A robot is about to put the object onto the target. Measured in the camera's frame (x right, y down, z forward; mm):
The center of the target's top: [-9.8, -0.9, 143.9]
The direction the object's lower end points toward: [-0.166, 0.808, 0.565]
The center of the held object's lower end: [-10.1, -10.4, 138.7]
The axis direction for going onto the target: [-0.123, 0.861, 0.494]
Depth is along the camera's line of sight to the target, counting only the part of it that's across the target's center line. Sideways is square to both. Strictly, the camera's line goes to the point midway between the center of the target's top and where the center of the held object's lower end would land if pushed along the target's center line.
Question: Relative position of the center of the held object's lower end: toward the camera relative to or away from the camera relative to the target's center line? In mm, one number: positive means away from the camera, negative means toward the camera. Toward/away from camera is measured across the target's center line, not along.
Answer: 0
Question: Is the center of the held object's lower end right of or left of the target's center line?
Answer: left
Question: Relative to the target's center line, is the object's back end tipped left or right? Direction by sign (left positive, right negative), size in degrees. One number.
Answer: -2
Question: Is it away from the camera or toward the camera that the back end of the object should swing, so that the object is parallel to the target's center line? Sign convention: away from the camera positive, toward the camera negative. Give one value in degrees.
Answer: 5
